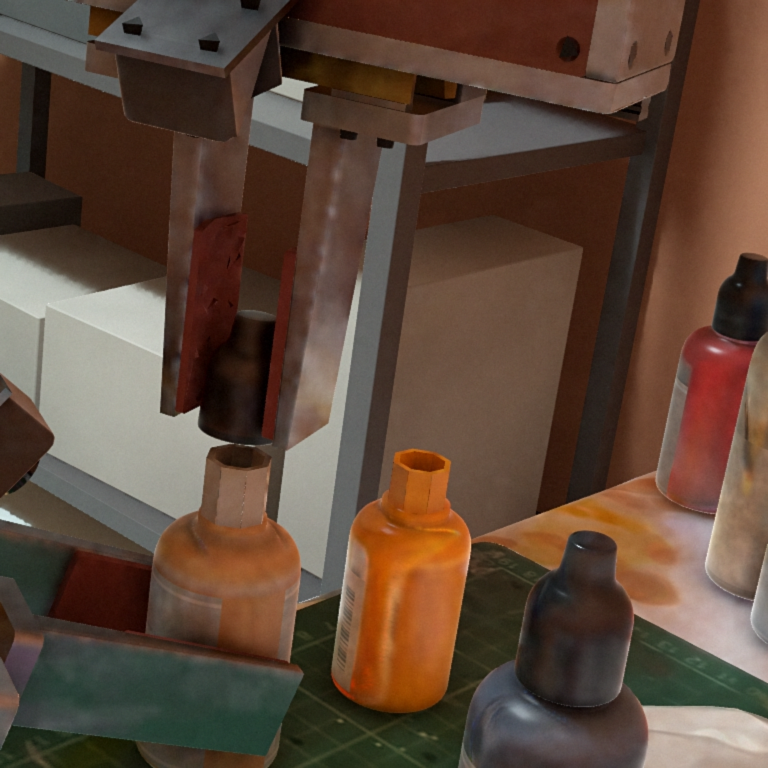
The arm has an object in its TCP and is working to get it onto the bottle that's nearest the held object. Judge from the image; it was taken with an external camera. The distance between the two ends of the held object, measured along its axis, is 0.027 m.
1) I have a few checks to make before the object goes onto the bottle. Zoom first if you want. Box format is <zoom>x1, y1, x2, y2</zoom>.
<zoom>100, 290, 360, 550</zoom>
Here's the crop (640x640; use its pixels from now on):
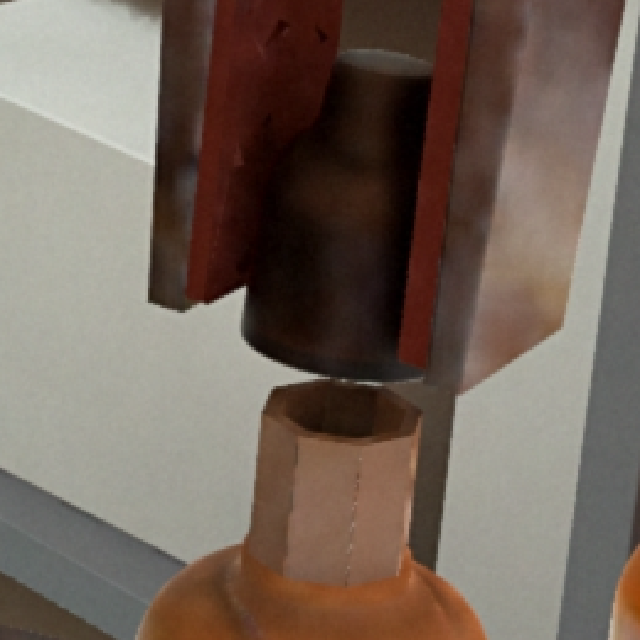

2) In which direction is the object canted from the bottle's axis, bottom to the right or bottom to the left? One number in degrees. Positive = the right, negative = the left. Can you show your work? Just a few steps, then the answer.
Bottom at (344, 347)
20 mm back along its center line: (376, 138)
If it were straight, that would be at (367, 143)
The difference has a component of 9.0 px to the right
At about 11.16 px/mm, that's 9.0 / 11.16 = 0.8 mm
Its top leans asin(0.8 / 20) = 2° that way, so its bottom points to the left
Answer: -2

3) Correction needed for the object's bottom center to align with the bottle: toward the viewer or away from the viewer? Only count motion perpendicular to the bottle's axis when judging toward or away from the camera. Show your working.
Bottom at (344, 347), bottle at (342, 410)
Gap along the axis ≈ 4.9 mm
Pushed straight on, it lands at (339, 396)
Its miss has a component of 13.9 px away from the viewer
Scale that way ≈ 4.47 px/mm
Offset = 13.9 / 4.47 = 3.1 mm
Answer: Toward

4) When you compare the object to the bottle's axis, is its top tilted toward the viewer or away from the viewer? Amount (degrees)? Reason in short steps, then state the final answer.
If it were straight, the object would be seen about 67° from end-on
It's seen about 72° from end-on
Its top leans 72 - 67 = 5° away from the viewer, so its bottom points toward the viewer
Answer: 5 degrees away
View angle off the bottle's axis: 66 degrees
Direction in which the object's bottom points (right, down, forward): [-0.17, 0.95, 0.28]
